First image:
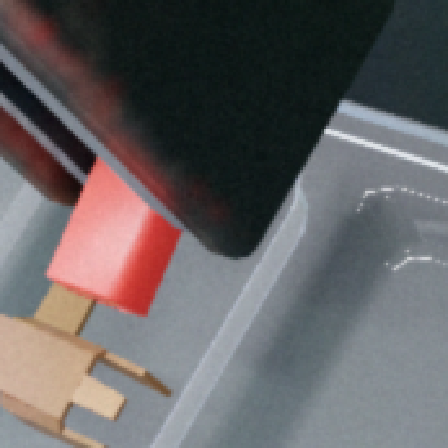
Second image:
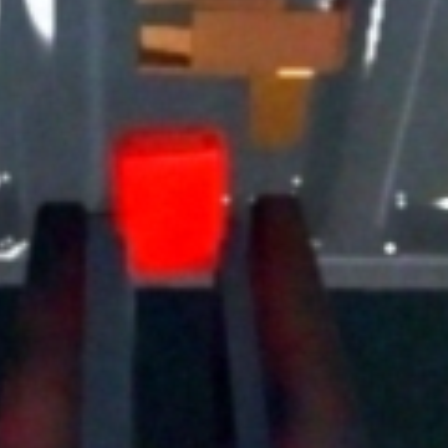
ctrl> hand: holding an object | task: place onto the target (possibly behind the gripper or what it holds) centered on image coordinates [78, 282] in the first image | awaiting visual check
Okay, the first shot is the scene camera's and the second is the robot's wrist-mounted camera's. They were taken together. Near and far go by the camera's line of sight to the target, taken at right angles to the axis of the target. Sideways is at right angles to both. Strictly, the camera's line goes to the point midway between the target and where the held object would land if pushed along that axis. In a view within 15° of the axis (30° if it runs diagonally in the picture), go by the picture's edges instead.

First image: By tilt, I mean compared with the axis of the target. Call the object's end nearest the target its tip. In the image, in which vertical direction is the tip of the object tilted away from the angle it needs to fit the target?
Up

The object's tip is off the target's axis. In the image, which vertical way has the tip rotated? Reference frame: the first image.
Up

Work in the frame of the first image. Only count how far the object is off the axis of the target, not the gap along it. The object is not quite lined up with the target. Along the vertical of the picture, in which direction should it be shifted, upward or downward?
Downward

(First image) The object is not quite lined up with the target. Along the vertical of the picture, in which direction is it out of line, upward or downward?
Upward

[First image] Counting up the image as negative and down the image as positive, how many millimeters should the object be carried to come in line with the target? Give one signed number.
+6 mm

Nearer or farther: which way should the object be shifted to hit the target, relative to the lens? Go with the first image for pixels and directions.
Farther

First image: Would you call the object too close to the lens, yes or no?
Yes

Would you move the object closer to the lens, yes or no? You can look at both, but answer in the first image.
No
